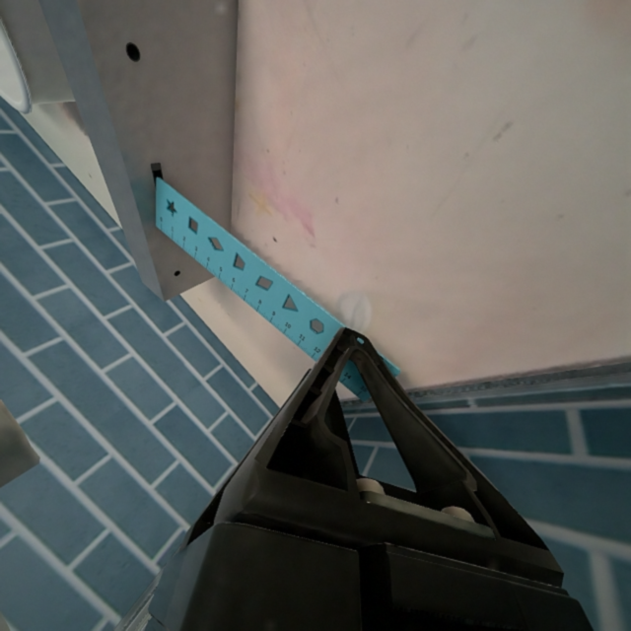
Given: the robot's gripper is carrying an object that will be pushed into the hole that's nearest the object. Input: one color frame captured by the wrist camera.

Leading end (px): (157, 202)
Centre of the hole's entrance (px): (162, 199)
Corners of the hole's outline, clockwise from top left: (152, 170), (160, 169), (170, 222), (163, 224)
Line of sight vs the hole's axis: 40°
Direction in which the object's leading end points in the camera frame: [-0.77, -0.62, 0.15]
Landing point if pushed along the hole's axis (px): (155, 201)

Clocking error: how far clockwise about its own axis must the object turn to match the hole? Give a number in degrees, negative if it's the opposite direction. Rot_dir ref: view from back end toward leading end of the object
-12

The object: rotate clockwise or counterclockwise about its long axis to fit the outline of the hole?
Counterclockwise

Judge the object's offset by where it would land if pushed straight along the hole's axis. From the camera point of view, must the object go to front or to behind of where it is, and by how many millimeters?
To behind, 2 mm

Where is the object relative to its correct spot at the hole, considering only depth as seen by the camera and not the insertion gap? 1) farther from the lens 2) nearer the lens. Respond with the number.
2

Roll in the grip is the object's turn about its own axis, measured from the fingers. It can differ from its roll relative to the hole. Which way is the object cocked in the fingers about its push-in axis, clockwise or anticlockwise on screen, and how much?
anticlockwise, 2°

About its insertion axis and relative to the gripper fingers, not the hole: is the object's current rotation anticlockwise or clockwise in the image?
anticlockwise

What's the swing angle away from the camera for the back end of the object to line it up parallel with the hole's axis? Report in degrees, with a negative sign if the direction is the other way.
-1

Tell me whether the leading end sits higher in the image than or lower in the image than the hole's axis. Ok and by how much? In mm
Lower, 4 mm

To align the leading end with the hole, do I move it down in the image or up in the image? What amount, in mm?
Up, 4 mm
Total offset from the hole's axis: 4 mm
